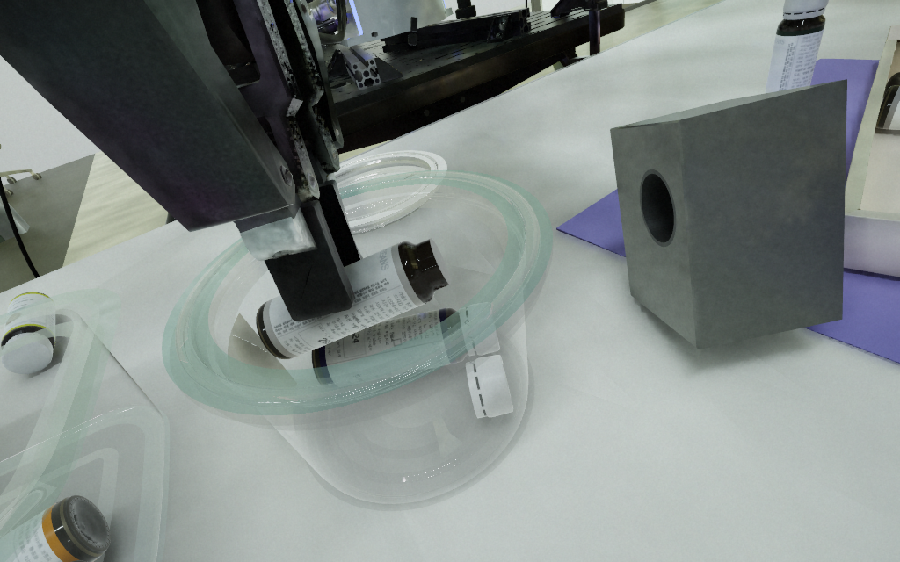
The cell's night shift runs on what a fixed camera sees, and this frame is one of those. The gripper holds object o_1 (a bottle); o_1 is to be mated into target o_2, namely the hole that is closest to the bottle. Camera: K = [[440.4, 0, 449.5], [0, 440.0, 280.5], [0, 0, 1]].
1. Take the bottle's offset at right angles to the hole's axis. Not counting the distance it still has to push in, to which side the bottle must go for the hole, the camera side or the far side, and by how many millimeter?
To the far side, 2.0 mm.
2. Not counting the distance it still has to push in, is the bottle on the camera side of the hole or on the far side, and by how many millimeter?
On the camera side, 2.0 mm.
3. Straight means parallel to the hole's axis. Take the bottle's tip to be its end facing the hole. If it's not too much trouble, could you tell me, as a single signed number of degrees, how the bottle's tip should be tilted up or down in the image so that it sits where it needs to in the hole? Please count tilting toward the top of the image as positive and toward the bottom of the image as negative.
-10°
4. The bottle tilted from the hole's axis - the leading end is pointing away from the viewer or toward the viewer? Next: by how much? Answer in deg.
toward, 4°
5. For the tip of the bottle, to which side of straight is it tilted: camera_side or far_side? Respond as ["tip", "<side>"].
["tip", "camera_side"]
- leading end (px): [440, 261]
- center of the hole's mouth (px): [656, 208]
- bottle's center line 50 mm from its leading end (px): [320, 312]
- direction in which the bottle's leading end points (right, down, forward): [0.91, -0.38, -0.15]
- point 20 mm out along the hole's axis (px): [600, 221]
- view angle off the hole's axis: 67°
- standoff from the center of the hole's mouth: 79.0 mm
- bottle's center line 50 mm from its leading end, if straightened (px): [308, 291]
